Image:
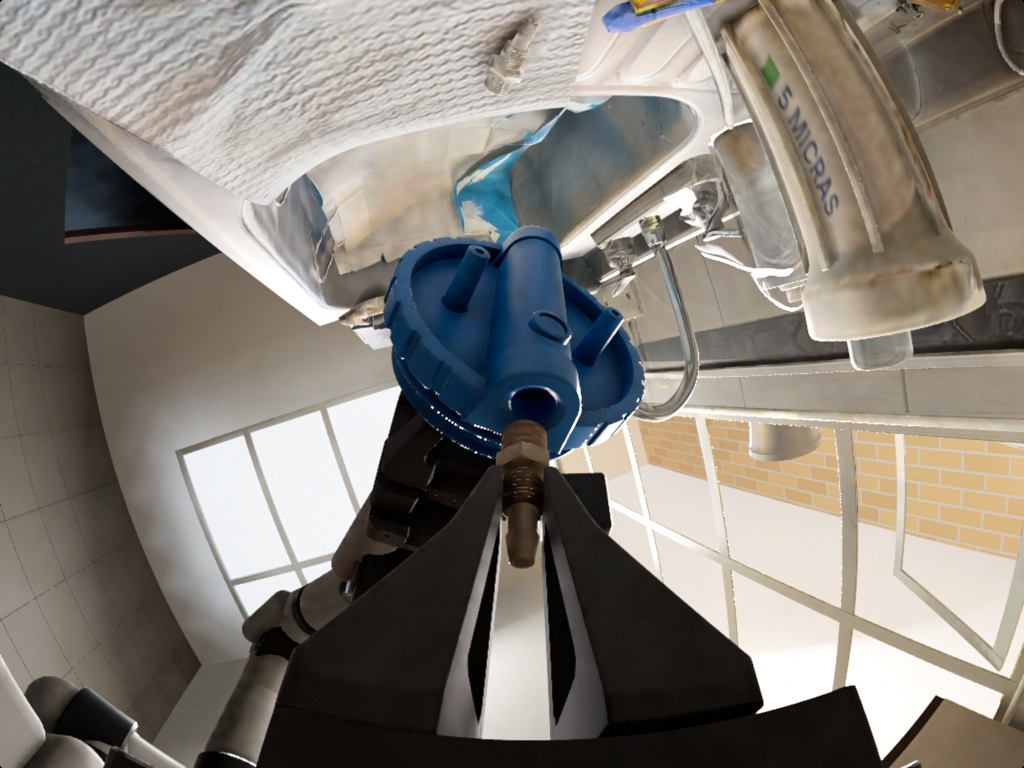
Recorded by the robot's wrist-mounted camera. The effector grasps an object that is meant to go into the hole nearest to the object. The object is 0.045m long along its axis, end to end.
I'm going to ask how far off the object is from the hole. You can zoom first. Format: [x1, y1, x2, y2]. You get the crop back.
[370, 310, 640, 580]
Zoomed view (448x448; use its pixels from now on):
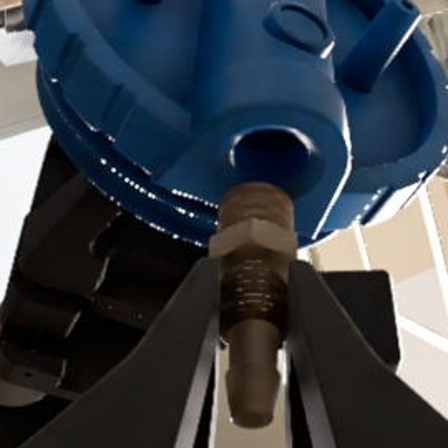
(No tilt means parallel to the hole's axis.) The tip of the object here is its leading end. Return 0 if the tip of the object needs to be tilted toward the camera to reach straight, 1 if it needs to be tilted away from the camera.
0
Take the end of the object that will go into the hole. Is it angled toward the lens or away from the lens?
Away from the lens
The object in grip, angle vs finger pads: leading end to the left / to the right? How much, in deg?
0 degrees
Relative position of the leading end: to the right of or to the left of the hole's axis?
left
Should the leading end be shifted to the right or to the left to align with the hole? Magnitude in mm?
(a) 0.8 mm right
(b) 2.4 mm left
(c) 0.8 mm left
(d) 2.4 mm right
d
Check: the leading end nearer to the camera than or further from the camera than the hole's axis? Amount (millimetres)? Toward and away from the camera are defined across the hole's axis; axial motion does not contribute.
further, 9.1 mm
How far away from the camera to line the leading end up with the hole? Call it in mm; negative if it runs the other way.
-9.1
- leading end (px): (255, 207)
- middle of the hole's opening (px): (269, 166)
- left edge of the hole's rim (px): (220, 165)
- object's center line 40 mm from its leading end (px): (252, 393)
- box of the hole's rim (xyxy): [220, 128, 319, 199]
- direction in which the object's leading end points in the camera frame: [0.03, -0.57, 0.82]
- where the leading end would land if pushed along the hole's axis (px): (255, 201)
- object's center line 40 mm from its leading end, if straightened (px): (251, 408)
